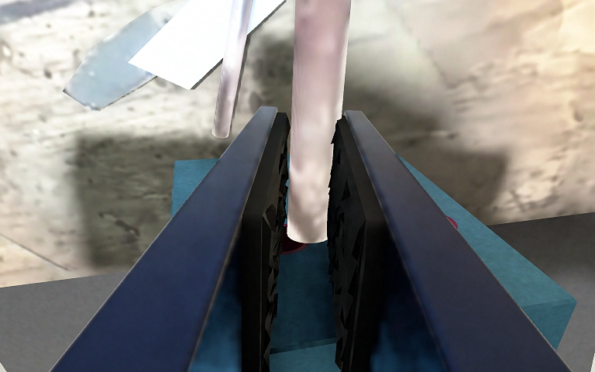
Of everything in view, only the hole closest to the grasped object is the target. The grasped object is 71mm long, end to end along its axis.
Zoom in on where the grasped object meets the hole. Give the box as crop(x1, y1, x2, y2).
crop(180, 90, 400, 310)
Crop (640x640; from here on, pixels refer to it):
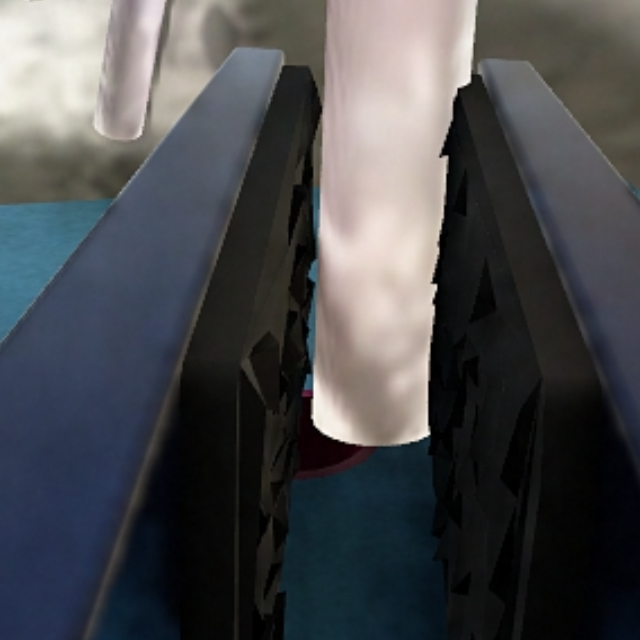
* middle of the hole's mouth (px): (296, 433)
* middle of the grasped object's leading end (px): (377, 416)
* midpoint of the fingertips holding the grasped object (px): (372, 230)
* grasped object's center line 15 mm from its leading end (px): (388, 237)
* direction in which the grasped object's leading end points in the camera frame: [-0.04, 0.93, 0.37]
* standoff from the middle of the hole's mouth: 2 mm
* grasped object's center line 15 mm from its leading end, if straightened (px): (386, 243)
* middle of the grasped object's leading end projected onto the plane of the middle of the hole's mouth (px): (376, 442)

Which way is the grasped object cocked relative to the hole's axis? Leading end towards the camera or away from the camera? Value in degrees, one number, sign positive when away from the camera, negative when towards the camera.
-4

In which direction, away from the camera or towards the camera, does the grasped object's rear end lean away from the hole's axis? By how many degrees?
4° away

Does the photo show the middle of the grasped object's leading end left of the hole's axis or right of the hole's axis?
right

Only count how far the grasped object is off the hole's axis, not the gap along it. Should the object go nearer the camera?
No

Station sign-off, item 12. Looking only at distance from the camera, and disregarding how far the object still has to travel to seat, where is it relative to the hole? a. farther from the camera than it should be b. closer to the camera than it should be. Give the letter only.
b
